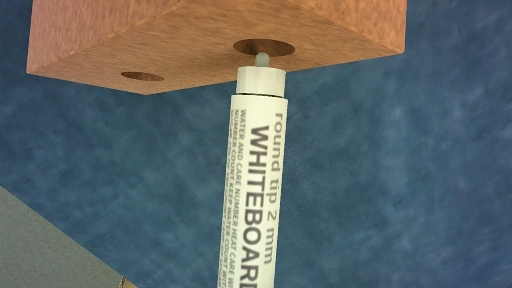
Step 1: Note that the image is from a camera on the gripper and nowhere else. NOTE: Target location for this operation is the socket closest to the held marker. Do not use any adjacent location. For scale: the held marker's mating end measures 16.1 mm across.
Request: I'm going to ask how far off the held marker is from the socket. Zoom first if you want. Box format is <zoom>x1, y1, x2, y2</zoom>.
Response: <zoom>70, 0, 350, 280</zoom>
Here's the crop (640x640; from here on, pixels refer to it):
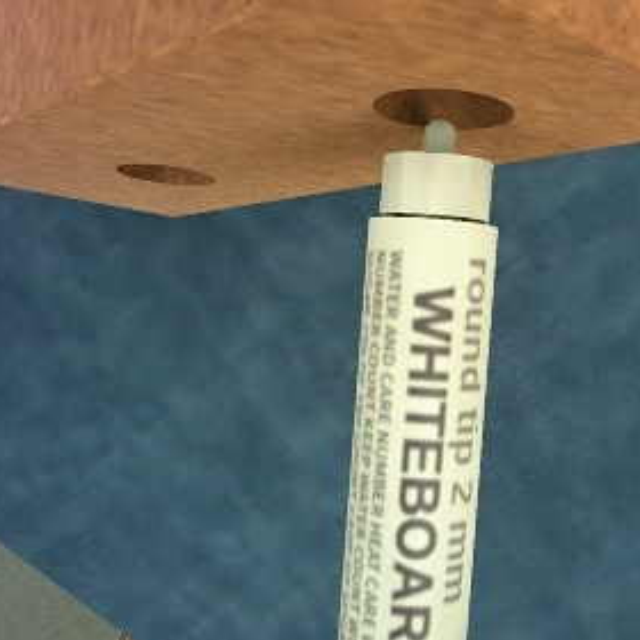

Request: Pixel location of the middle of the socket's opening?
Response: (444, 110)

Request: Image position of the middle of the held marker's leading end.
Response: (441, 119)

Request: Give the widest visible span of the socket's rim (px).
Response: 143

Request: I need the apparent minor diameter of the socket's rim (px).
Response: 40

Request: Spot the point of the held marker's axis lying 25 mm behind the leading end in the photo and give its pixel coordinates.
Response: (426, 320)

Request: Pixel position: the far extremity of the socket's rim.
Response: (442, 129)

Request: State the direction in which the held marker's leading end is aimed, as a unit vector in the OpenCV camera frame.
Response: [0.07, -1.00, -0.04]

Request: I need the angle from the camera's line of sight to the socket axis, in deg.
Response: 74

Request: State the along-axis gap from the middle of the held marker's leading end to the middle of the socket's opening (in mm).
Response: 0

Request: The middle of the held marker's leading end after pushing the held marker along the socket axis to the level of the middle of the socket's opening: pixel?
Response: (441, 117)

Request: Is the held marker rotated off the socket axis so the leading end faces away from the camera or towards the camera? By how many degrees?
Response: 5° towards

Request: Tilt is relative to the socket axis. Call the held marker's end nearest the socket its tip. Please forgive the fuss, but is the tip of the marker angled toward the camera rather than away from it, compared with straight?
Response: Yes

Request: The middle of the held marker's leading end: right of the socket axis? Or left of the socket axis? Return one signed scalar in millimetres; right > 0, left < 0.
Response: 0

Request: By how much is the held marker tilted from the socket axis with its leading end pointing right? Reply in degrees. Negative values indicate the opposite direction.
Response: 0

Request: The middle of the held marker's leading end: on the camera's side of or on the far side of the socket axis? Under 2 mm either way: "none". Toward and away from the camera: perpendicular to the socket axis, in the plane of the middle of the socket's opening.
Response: Far side

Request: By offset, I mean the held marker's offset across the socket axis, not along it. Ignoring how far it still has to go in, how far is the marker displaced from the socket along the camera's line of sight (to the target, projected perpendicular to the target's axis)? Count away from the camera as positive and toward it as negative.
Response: +3 mm

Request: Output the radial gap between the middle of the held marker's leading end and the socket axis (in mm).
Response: 3
